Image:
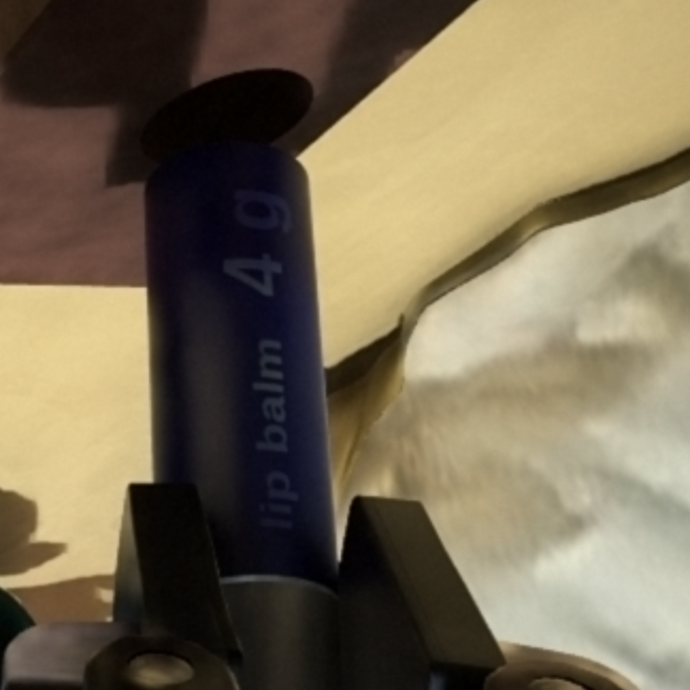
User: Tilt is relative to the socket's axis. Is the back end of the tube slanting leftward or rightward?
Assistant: It slants leftward.
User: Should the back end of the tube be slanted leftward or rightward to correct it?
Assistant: It should be slanted rightward.
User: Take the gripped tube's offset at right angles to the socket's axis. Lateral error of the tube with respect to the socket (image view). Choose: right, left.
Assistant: Left
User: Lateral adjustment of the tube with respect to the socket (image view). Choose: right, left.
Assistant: Right
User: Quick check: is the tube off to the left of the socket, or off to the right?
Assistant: It's off to the left.
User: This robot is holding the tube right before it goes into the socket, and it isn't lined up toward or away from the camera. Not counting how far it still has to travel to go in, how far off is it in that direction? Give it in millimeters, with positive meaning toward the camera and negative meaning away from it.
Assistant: -6 mm
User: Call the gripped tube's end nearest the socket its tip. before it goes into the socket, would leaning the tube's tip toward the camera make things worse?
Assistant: no
